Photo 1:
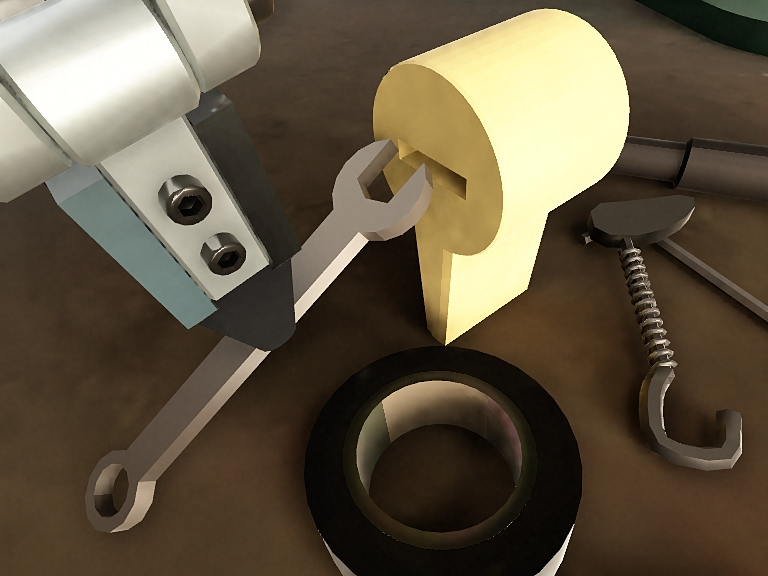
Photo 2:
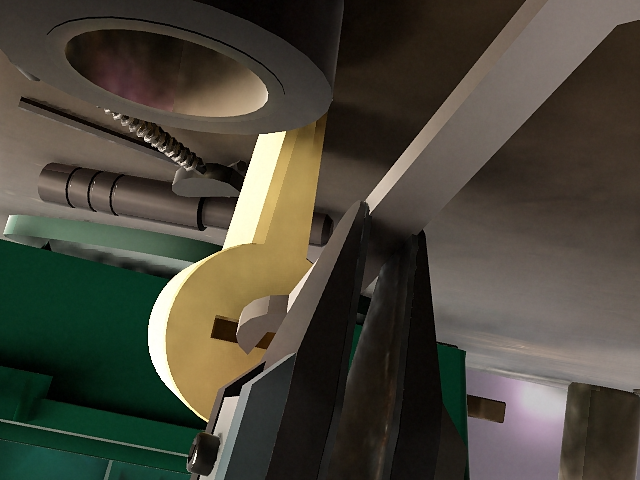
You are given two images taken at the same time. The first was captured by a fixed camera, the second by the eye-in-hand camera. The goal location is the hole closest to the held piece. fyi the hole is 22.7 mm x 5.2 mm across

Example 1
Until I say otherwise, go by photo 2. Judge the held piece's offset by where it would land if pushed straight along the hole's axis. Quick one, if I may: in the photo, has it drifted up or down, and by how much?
Down, 3.3 mm
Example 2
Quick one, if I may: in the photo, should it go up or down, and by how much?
Up, 3.3 mm
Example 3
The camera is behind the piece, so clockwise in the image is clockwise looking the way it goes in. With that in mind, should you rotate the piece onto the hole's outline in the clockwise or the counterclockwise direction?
Rotate it in the counterclockwise direction.
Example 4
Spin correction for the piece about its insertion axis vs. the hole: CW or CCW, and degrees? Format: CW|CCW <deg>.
CCW 6
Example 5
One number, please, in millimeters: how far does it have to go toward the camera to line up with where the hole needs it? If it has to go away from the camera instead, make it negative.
+2.5 mm
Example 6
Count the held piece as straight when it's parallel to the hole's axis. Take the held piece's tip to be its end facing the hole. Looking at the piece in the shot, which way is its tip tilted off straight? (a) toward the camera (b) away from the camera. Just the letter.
a
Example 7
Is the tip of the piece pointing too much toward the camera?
Yes
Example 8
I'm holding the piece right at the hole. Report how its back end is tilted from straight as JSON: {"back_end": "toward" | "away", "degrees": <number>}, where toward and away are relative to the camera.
{"back_end": "away", "degrees": 3}
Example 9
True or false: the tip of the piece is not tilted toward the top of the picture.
True
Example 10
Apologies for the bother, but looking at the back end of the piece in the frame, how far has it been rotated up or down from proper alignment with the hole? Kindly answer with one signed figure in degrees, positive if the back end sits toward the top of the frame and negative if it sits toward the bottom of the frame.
+30°
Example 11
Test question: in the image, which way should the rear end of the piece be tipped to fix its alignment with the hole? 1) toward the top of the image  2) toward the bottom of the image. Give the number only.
2
